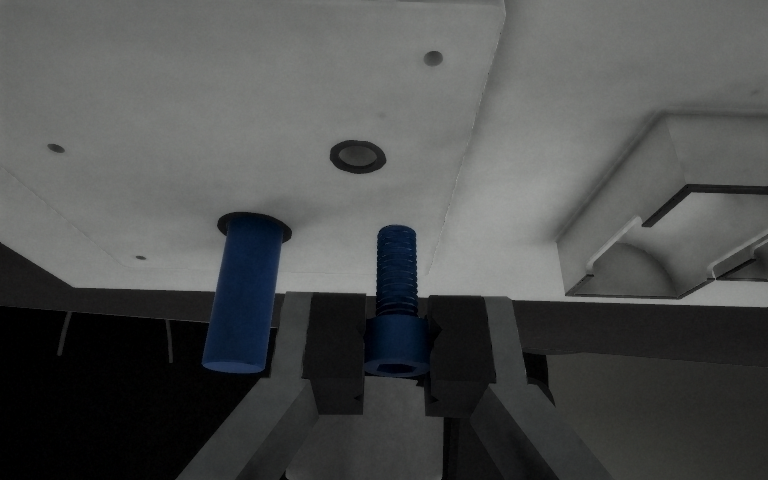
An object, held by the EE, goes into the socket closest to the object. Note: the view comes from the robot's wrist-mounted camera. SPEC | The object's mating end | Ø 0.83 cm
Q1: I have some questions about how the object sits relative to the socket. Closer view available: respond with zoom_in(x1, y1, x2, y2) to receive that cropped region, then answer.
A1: zoom_in(270, 90, 620, 440)
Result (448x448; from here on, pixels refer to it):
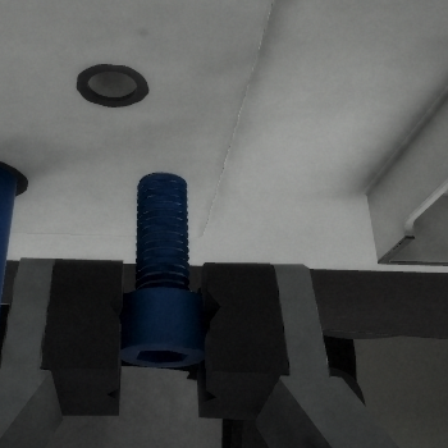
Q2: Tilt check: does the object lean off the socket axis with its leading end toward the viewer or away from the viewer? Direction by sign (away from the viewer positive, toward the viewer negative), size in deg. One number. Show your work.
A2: If it were straight, the object would be seen about 63° from end-on
It's seen about 59° from end-on
Its tail end leans 63 - 59 = 4° toward the viewer, so its leading end points away from the viewer
So: 4
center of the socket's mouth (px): (112, 86)
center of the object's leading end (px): (162, 183)
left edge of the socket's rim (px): (87, 86)
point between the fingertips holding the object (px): (161, 273)
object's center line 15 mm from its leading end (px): (161, 268)
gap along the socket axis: 19.2 mm
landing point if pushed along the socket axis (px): (163, 88)
